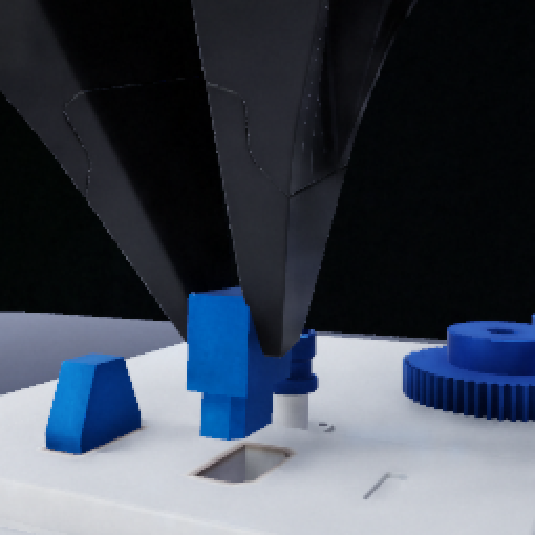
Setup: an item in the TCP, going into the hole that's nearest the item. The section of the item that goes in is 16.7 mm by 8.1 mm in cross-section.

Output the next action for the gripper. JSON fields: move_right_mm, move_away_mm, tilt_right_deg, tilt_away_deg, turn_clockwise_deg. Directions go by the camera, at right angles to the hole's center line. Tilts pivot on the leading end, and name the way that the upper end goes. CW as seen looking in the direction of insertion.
{"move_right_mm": 1.2, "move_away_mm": 2.6, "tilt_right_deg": -2, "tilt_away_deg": -2, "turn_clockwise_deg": 3}
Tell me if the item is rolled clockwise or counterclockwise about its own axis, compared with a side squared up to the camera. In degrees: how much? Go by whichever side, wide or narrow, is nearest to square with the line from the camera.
26° clockwise
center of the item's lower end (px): (239, 428)
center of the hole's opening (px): (246, 462)
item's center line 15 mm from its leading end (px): (241, 348)
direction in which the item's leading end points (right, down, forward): [-0.03, 1.00, 0.01]
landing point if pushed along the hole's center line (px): (240, 467)
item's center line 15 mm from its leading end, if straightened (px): (239, 349)
